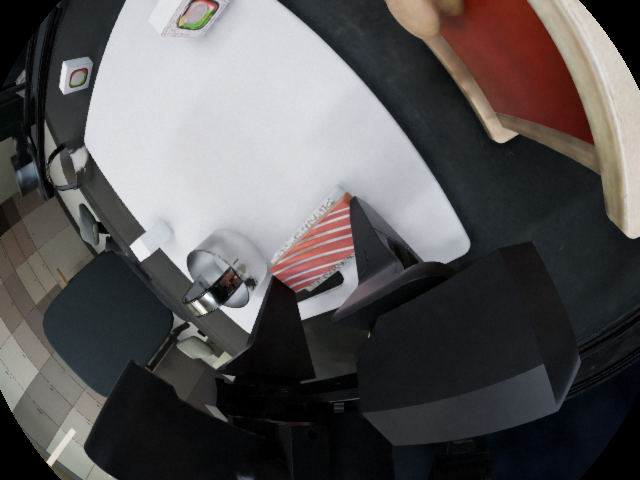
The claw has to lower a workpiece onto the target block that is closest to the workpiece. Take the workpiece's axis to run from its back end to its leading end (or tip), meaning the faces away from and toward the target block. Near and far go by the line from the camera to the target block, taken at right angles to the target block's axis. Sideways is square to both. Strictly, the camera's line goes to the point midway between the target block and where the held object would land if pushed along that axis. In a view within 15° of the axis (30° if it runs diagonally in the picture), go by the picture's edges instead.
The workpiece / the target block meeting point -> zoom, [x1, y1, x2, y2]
[210, 150, 400, 340]
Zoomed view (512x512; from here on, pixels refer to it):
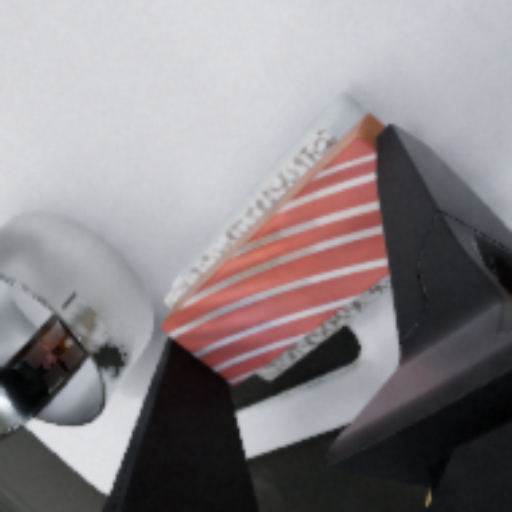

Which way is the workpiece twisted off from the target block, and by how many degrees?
Clockwise, 2°

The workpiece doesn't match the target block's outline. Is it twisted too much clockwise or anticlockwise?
clockwise

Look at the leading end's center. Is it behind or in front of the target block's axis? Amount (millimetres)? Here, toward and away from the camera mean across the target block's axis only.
in front, 9.1 mm

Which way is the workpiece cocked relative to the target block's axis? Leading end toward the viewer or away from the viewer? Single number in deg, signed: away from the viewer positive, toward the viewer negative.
-1

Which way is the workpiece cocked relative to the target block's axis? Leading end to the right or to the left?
left

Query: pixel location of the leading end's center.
[299, 253]

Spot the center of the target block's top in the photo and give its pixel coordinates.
[290, 275]

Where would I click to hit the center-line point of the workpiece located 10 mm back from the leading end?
[287, 281]

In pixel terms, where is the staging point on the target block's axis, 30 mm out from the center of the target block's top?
[246, 361]

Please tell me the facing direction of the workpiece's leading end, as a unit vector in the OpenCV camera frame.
[0.26, -0.57, 0.78]

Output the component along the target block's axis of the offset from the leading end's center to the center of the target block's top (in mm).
2.5 mm

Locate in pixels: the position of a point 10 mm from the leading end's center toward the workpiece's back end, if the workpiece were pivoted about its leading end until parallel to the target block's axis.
[286, 279]

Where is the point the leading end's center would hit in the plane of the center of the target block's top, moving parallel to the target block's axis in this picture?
[302, 247]
